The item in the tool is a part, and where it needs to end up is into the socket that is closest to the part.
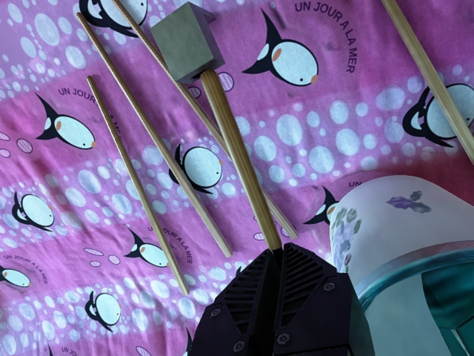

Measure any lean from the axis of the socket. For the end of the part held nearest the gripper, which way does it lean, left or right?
left

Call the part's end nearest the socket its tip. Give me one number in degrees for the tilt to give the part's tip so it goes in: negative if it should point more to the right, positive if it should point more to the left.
+3.0°

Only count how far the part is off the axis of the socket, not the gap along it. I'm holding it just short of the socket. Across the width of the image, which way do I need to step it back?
To the left.

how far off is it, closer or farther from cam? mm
closer, 5.0 mm

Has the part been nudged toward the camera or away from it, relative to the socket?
Toward it

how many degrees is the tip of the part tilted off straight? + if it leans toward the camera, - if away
-7.7°

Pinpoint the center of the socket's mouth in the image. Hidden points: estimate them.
(201, 73)

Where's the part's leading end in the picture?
(207, 71)

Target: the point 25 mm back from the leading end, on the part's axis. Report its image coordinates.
(223, 112)

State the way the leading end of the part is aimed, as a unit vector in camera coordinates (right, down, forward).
[-0.37, -0.93, 0.00]

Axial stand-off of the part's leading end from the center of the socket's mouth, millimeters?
1.7 mm

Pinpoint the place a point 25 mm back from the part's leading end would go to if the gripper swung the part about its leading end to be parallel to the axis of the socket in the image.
(225, 112)
